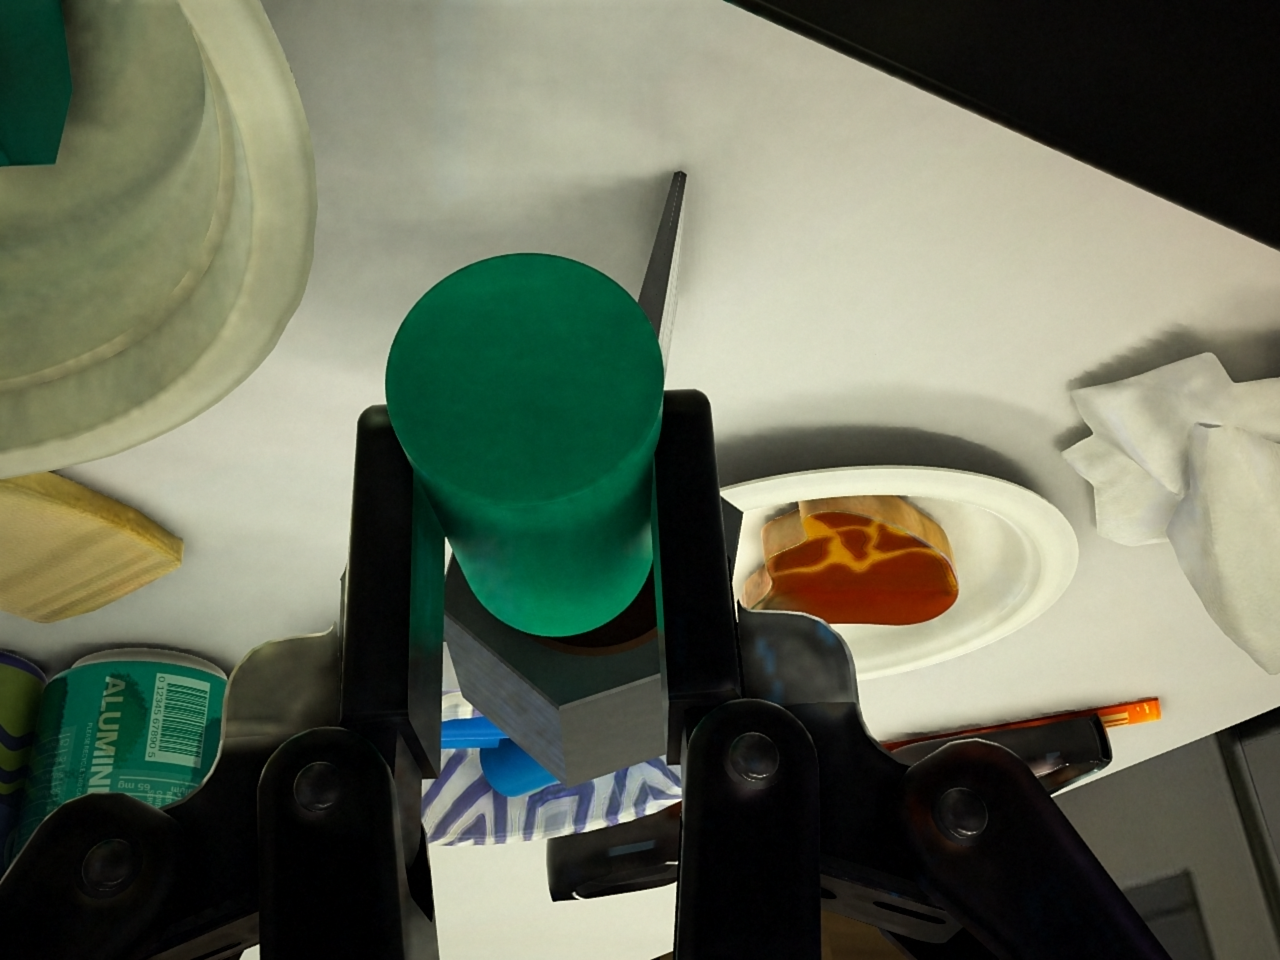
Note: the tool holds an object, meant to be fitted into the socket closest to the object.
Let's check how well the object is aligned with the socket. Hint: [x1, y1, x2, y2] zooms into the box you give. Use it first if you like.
[160, 120, 940, 900]
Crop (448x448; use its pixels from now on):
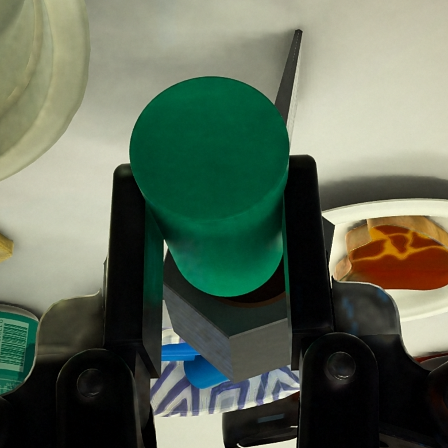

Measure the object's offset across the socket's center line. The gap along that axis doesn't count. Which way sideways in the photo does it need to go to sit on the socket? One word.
right

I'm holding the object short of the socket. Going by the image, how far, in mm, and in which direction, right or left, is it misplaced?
5 mm, left

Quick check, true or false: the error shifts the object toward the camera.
True

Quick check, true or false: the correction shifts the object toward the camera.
False

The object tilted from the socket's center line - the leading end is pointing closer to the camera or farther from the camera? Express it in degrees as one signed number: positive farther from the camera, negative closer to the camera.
+11

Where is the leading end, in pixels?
(228, 242)

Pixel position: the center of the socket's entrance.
(248, 250)

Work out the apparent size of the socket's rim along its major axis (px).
112 px

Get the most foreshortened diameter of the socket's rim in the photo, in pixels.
100 px

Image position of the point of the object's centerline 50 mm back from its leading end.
(213, 166)

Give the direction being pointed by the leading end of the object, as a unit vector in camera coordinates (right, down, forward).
[-0.01, 0.33, 0.94]

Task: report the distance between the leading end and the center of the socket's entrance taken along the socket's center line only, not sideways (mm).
12 mm

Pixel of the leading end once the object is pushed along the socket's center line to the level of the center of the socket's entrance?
(230, 263)

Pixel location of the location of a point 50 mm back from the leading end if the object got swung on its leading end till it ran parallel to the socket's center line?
(218, 123)
